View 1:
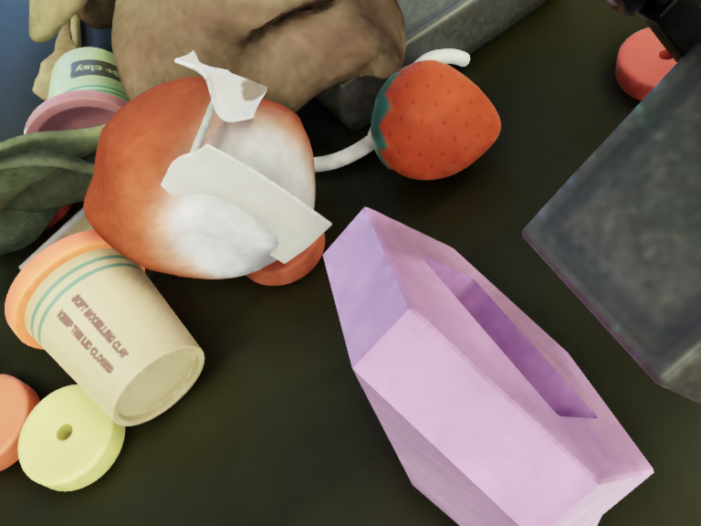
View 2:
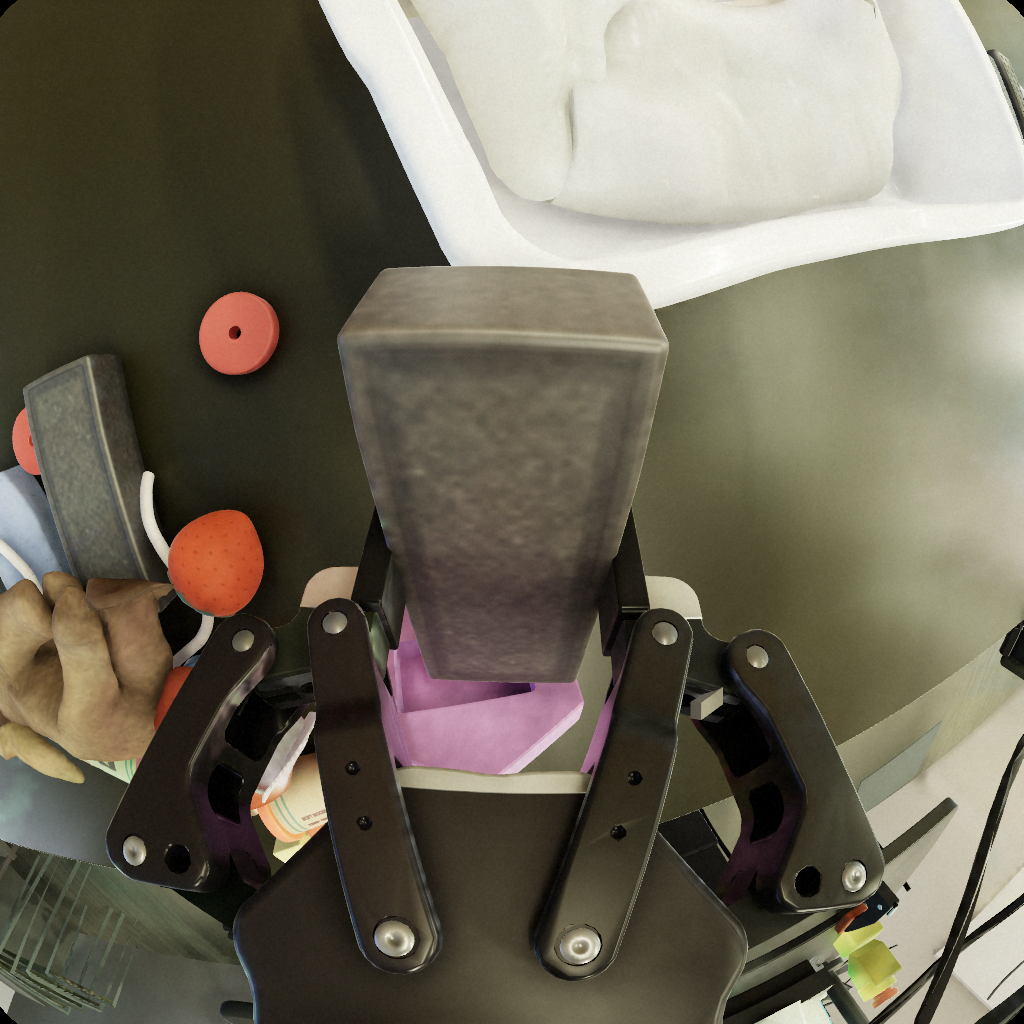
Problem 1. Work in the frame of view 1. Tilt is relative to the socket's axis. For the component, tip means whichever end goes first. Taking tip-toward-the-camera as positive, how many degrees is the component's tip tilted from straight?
-3 degrees
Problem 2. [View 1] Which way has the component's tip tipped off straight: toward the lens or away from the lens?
Away from the lens, by 3°.
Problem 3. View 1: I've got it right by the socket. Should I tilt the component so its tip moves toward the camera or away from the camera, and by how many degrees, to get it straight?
Tip toward the camera, 3°
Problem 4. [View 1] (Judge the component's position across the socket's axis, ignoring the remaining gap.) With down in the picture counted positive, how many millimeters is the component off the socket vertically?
13 mm
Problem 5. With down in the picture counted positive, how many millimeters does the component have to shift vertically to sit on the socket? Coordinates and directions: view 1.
-13 mm
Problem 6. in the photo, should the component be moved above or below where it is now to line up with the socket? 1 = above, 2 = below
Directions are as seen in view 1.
1
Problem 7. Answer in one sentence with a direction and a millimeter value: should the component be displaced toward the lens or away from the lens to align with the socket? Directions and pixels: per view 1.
It should be displaced 10 mm away from the lens.
